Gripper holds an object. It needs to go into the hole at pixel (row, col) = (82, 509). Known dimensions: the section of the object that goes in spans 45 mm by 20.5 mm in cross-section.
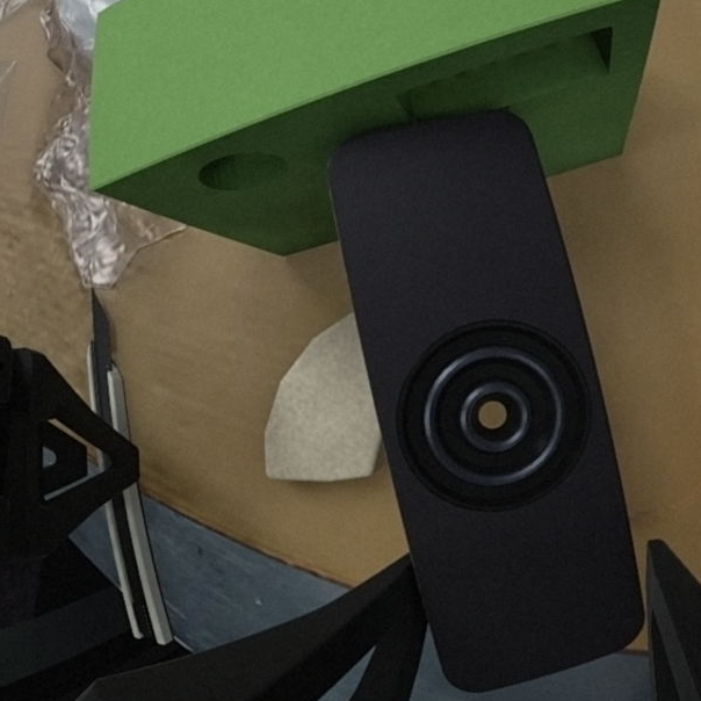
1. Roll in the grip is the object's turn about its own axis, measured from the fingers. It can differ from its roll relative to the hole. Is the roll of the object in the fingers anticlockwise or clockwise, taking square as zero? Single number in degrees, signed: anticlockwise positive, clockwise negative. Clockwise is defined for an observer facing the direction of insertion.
-19

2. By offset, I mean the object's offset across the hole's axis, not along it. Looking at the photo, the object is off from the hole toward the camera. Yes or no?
No

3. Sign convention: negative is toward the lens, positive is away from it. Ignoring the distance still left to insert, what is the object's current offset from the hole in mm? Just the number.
9.3

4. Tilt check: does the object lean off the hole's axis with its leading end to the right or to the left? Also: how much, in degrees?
1° right

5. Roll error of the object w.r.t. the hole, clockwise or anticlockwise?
clockwise

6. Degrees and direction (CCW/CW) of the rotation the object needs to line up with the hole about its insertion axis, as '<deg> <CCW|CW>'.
16 CCW

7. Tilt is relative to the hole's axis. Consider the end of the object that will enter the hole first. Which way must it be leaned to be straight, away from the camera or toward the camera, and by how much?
Away from the camera, 2°

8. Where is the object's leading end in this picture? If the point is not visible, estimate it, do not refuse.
[421, 135]

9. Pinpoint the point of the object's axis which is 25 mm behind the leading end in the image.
[448, 241]

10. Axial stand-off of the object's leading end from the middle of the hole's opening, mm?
2.0 mm

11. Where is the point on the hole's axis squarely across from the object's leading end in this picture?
[512, 90]

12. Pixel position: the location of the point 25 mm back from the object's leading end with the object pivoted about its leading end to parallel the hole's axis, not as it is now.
[448, 240]

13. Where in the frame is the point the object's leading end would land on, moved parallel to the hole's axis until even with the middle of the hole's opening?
[419, 128]
